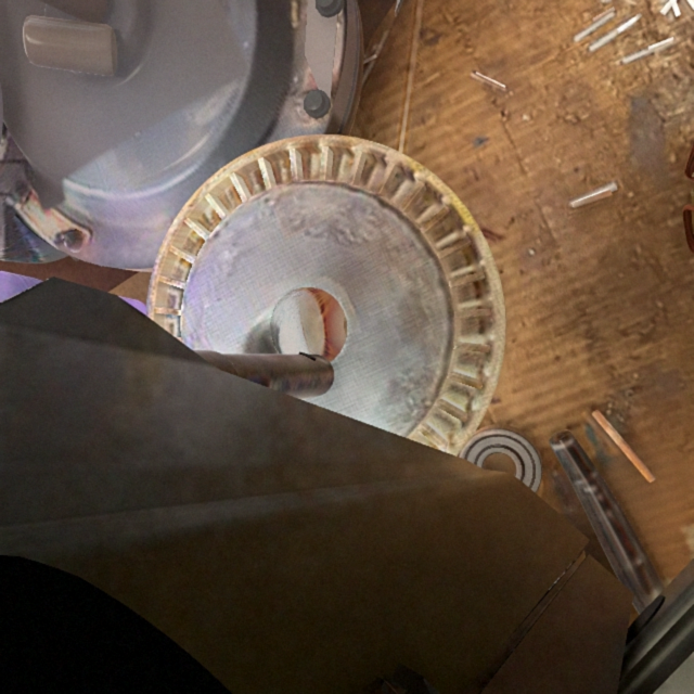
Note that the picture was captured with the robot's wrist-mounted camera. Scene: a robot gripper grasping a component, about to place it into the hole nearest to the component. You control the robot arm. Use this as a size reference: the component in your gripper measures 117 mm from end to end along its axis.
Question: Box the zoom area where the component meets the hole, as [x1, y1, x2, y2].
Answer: [140, 210, 410, 480]
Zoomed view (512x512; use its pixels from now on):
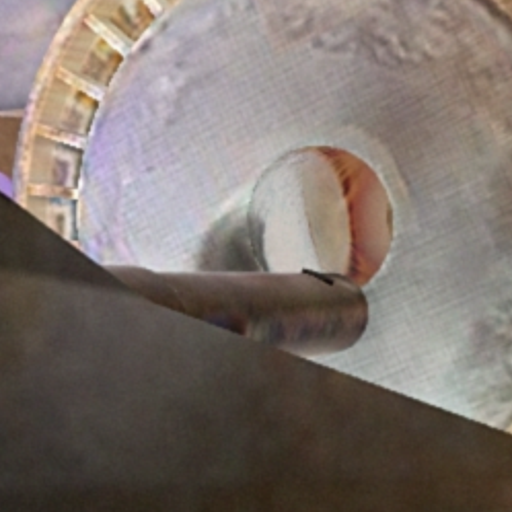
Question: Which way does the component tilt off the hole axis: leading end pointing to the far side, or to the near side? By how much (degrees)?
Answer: 1 degree to the far side
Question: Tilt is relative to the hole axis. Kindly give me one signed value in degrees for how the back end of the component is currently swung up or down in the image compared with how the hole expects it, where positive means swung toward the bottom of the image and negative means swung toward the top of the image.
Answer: -4°
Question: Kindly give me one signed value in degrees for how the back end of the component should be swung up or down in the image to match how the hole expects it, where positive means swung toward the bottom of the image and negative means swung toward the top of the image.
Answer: +4°
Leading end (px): (331, 312)
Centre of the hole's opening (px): (318, 223)
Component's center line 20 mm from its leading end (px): (288, 316)
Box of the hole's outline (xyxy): [247, 145, 393, 300]
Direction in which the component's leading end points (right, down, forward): [0.28, 0.01, 0.96]
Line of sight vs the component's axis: 20 degrees
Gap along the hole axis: 2.9 mm
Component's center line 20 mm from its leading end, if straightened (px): (288, 325)
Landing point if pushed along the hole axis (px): (336, 311)
